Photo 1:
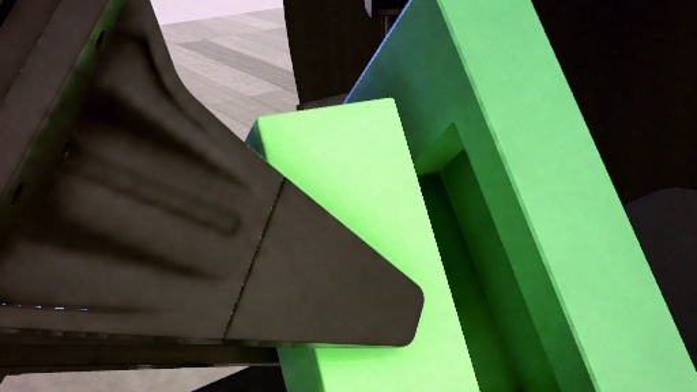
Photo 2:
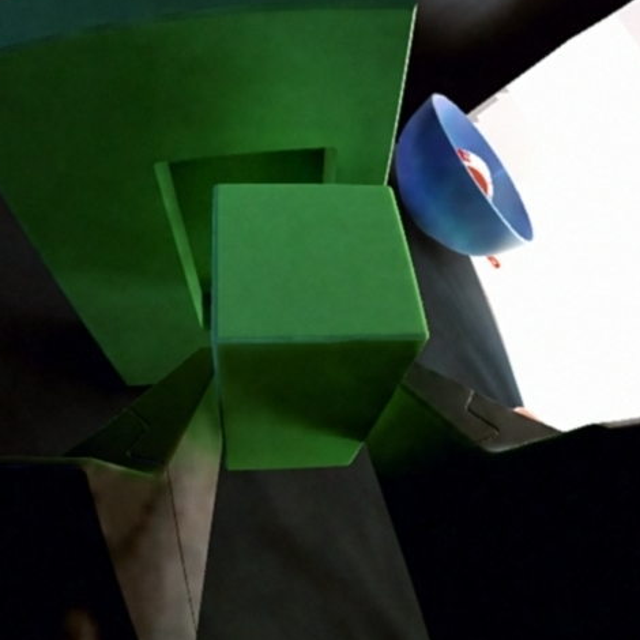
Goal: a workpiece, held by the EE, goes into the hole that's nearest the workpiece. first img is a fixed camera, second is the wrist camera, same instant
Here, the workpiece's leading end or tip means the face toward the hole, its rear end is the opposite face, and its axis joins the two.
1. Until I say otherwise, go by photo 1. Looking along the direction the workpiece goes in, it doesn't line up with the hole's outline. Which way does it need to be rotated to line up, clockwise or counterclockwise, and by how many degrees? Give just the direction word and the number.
counterclockwise 5

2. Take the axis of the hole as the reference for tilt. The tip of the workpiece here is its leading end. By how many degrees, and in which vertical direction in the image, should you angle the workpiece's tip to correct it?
2° up

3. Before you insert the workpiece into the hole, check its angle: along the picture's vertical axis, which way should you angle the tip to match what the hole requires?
Up

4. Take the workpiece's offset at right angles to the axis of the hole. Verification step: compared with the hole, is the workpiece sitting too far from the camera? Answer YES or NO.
NO

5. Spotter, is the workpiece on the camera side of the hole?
Yes

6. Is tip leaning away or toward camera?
toward

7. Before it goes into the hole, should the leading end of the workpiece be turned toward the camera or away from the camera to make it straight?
away

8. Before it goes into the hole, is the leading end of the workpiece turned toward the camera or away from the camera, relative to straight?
toward

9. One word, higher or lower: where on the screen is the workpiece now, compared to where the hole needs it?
higher

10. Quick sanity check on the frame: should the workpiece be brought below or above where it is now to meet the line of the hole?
Below

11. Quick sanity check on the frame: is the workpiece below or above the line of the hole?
Above
